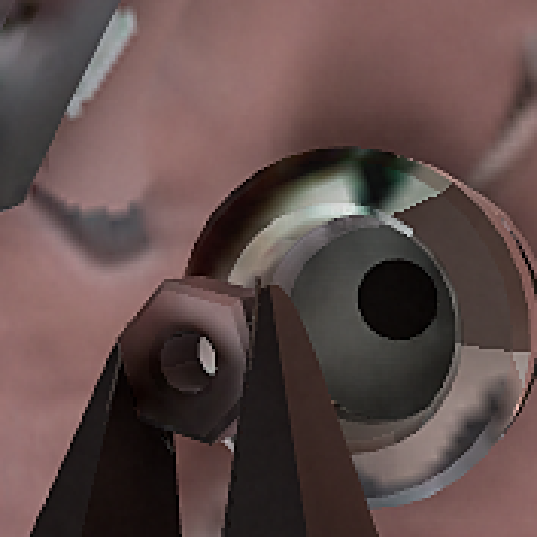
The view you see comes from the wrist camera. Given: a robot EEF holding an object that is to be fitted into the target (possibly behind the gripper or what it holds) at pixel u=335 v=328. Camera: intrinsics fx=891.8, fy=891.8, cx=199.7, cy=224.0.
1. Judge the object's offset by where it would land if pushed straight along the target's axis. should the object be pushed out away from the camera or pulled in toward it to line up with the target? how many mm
pulled in toward the camera, 9.9 mm

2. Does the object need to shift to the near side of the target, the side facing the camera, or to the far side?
near
